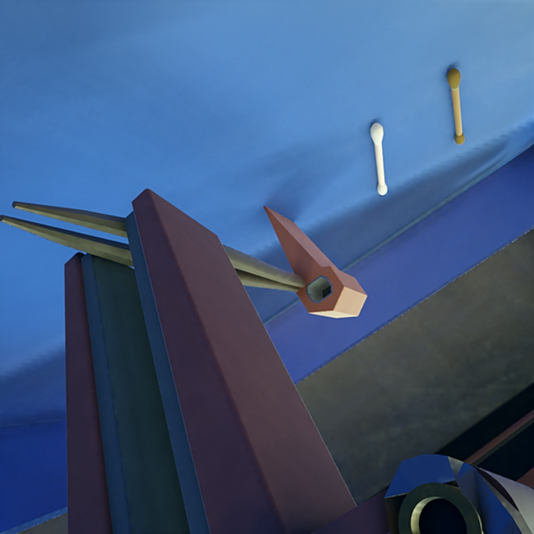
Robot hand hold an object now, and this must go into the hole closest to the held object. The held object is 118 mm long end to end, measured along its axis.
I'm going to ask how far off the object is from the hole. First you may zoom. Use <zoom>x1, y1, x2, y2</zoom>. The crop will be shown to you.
<zoom>250, 250, 350, 350</zoom>
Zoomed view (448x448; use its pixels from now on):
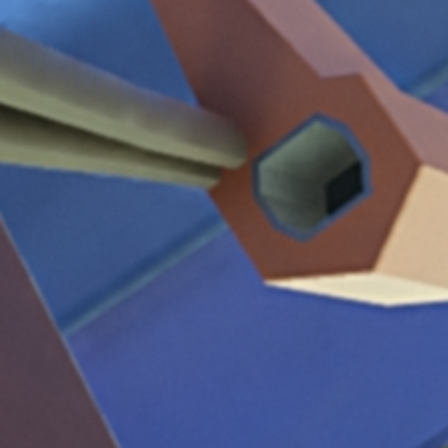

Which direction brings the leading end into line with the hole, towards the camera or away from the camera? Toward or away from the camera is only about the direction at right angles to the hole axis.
towards

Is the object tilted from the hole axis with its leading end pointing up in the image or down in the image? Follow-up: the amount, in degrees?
1° up

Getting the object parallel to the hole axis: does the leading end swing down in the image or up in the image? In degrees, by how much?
1° down

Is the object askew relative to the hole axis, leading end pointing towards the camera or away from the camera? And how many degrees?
1° away
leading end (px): (212, 151)
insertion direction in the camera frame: [0.42, 0.15, 0.90]
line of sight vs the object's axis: 22°
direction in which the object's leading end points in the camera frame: [0.42, 0.12, 0.90]
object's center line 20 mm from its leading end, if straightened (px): (114, 120)
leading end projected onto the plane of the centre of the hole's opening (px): (219, 153)
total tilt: 2°
